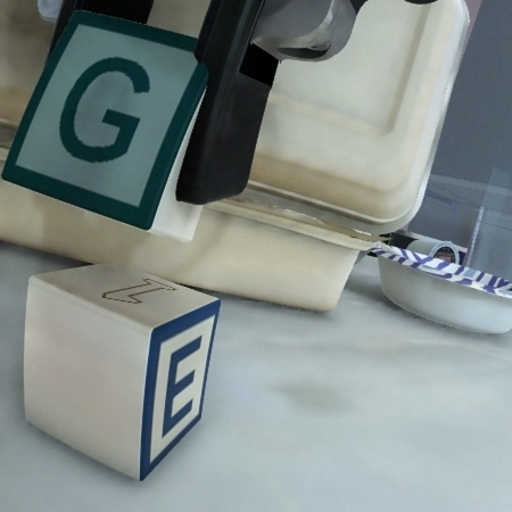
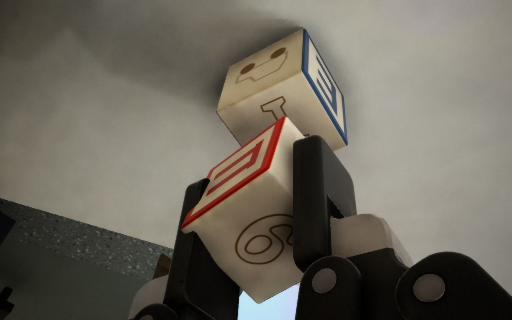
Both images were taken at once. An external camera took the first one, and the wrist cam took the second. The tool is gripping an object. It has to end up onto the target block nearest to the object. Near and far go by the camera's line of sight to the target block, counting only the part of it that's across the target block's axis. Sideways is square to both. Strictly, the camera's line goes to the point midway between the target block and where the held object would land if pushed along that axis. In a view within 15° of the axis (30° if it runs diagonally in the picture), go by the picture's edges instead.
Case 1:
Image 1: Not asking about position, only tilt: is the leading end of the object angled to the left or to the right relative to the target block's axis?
left
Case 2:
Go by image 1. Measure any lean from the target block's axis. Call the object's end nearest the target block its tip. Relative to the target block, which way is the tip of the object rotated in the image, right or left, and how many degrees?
Left, 6 degrees
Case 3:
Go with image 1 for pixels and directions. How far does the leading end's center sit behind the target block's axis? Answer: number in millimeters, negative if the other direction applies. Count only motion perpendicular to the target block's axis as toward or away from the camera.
-4
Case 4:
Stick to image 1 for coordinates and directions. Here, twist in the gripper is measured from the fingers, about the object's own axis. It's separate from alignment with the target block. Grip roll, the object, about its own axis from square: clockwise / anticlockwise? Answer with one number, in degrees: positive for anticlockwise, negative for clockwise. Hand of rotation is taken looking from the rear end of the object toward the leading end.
13
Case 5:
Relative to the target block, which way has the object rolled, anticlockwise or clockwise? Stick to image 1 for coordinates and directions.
anticlockwise
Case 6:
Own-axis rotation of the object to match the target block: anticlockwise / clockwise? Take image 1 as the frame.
clockwise
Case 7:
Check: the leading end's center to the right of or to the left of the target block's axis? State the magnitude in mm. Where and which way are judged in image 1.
8 mm left
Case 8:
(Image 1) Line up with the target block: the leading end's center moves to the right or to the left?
right
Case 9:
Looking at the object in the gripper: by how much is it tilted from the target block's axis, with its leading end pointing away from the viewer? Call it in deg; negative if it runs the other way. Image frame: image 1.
-8
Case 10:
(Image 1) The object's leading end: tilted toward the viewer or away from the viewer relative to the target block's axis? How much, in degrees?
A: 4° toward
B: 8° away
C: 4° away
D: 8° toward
D
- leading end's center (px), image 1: [102, 215]
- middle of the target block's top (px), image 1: [129, 287]
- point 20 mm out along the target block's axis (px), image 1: [151, 184]
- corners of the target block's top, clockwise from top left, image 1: [25, 274], [114, 259], [224, 298], [155, 330]
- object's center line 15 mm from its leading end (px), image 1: [131, 134]
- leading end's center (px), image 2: [279, 179]
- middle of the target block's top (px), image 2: [282, 129]
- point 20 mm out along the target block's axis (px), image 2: [278, 170]
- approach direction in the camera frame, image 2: [0.10, -0.61, 0.79]
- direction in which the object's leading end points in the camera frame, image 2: [0.18, -0.47, 0.86]
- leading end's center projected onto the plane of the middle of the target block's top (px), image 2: [281, 153]
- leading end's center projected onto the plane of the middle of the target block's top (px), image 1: [89, 286]
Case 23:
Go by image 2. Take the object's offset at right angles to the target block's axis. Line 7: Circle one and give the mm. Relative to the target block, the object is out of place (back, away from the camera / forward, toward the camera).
Back, away from the camera, 9 mm
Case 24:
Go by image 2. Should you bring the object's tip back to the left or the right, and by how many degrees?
The left, 5°
